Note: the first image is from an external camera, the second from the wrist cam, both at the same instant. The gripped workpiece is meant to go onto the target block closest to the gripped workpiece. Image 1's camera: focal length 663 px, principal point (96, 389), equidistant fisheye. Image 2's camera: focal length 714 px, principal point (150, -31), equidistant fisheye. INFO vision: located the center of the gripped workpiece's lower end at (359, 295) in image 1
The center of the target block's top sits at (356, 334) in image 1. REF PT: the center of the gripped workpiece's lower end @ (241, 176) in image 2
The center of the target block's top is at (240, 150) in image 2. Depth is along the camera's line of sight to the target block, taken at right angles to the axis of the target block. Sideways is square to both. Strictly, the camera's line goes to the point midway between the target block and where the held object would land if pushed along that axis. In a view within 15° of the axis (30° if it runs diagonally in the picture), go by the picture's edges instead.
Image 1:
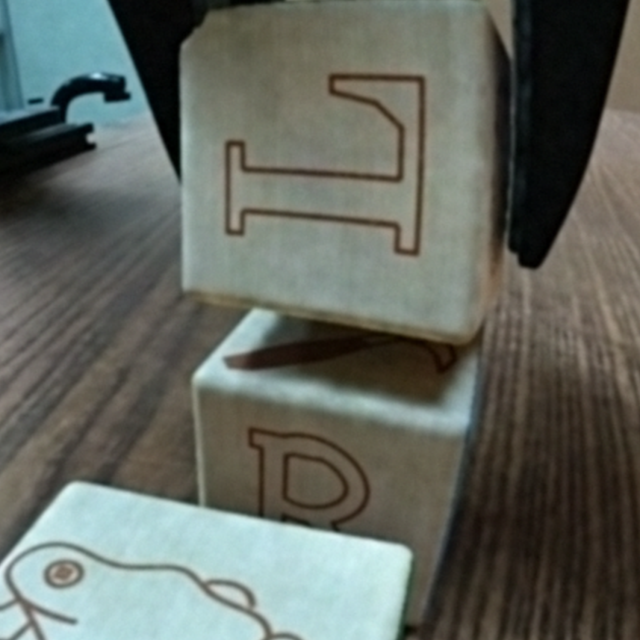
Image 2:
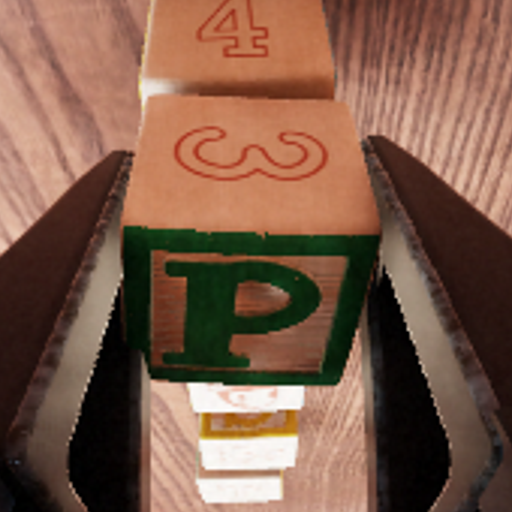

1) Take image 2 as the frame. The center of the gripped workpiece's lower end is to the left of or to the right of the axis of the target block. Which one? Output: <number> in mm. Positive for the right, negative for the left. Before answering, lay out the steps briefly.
Leading end at (241, 176), target block at (240, 150)
Gap along the axis ≈ 5.1 mm
Pushed straight on, it lands at (241, 152)
Its miss has a component of 1.0 px to the right
Scale that way ≈ 6.25 px/mm
Offset = 1.0 / 6.25 = 0.2 mm
Final answer: 0.2
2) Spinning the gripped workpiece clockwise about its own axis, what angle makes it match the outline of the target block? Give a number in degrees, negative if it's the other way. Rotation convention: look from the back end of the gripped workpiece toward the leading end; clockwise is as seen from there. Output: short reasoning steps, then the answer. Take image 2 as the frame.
Across its leading end, its midline runs from (145, 171) to (336, 178)
Matched to the target block, that would run from (145, 178) to (337, 171)
So it's rolled about 5° clockwise
Final answer: -5
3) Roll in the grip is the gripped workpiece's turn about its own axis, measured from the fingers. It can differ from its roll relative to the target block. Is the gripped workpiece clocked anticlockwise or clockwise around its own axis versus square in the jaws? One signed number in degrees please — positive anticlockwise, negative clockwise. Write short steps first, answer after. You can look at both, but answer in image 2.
Across its leading end, its midline runs from (145, 171) to (336, 178)
Square in the fingers, that would run from (146, 179) to (337, 170)
So it's rolled about 6° clockwise
Final answer: -6
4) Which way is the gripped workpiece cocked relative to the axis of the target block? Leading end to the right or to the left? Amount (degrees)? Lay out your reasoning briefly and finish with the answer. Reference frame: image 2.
Leading end at (241, 176)
20 mm back along its center line: (242, 266)
If it were straight, that would be at (243, 283)
The difference has a component of 0.2 px to the left
At about 7.48 px/mm, that's 0.2 / 7.48 = 0.0 mm
Its back end leans asin(0.0 / 20) = 0° that way
Final answer: 0°
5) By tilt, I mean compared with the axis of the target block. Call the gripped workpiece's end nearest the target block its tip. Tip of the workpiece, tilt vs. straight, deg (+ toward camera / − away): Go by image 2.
-11°
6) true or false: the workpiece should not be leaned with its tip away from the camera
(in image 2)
true
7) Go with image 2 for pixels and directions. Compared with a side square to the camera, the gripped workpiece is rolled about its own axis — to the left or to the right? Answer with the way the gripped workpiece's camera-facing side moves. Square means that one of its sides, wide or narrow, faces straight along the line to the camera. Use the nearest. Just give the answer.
Right
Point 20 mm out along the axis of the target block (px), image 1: (360, 163)
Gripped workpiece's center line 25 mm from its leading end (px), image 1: (365, 69)
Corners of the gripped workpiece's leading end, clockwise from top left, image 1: (176, 300), (288, 262), (500, 293), (471, 351)
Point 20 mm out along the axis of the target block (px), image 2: (241, 252)
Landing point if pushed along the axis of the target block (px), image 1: (357, 336)
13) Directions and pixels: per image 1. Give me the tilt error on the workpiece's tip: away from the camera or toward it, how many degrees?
Toward the camera, 11°
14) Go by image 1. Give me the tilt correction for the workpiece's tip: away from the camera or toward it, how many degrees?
Away from the camera, 11°
